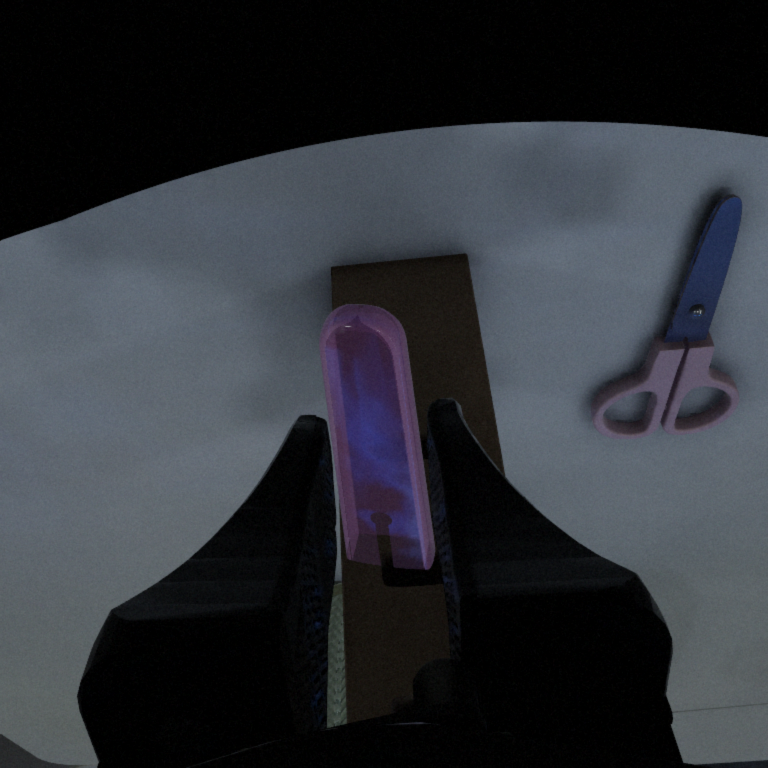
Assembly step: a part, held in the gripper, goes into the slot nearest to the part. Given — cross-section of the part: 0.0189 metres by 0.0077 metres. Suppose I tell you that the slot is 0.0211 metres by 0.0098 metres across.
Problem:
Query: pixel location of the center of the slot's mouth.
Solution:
[426, 565]

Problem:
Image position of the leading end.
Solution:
[390, 551]

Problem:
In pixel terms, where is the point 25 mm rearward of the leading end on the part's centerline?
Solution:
[381, 480]

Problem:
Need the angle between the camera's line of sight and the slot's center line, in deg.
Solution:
26

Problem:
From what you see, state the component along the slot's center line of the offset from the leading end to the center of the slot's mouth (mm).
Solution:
15.9

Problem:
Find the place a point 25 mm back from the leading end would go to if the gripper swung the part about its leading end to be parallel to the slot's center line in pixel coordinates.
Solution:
[381, 491]

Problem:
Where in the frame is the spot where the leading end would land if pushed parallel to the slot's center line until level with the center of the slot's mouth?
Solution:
[395, 582]

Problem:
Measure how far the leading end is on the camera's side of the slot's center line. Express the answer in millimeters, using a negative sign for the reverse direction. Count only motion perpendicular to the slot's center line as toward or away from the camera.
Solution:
+3.4

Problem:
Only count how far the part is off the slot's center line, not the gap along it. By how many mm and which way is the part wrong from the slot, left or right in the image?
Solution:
7.6 mm left

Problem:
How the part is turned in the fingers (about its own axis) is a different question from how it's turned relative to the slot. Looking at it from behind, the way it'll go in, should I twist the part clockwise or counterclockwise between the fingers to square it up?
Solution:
counterclockwise

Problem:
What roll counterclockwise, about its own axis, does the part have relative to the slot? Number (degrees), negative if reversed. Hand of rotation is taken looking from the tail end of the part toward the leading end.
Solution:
-14

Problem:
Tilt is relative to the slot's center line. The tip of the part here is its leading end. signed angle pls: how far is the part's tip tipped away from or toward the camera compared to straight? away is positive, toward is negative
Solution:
-6°
